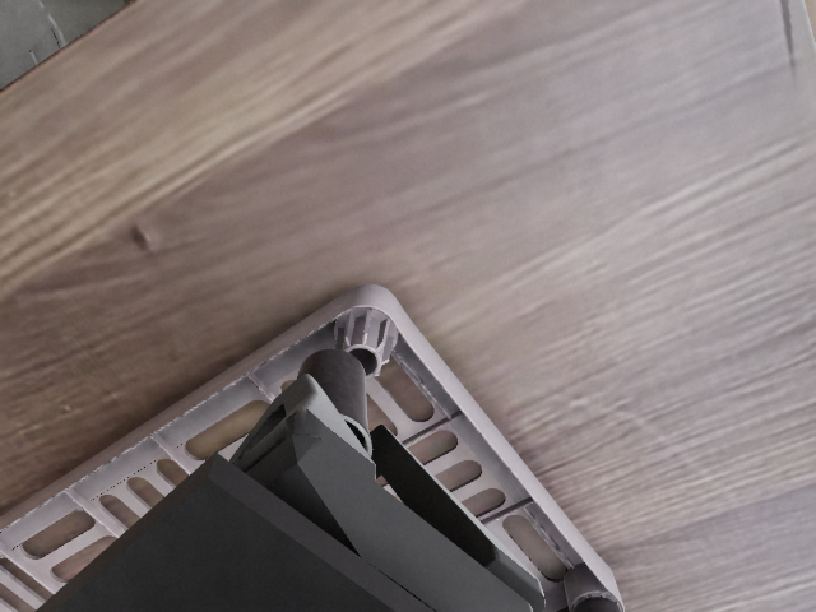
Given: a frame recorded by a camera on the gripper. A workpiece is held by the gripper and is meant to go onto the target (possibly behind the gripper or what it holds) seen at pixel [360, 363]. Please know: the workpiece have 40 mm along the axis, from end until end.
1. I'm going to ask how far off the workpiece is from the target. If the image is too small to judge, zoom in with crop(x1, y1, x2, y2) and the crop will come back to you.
crop(240, 310, 400, 470)
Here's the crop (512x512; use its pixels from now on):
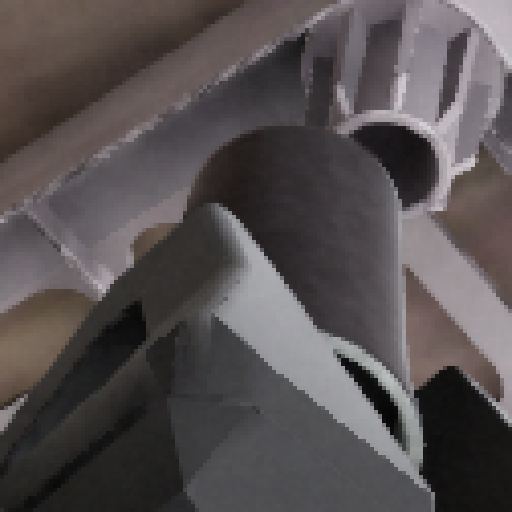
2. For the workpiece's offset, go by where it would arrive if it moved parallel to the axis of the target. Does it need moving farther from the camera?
No.
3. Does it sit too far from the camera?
Yes.
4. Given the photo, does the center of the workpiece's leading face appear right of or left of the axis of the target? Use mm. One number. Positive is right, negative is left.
-8.4
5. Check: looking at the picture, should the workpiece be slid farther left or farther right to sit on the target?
Farther right
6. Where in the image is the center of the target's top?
(385, 170)
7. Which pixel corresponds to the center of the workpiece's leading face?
(295, 208)
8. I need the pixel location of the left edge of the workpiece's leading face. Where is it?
(190, 188)
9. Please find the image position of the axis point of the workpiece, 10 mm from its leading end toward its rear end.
(289, 261)
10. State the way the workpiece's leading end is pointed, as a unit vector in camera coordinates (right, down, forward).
[-0.04, -0.46, 0.89]
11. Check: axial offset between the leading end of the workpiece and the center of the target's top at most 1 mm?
No
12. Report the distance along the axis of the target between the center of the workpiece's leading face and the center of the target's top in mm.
4.9 mm
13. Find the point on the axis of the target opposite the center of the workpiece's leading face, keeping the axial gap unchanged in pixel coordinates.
(380, 194)
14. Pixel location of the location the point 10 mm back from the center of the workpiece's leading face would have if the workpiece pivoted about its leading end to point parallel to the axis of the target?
(280, 260)
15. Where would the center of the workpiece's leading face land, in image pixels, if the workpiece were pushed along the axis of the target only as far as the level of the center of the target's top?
(302, 184)
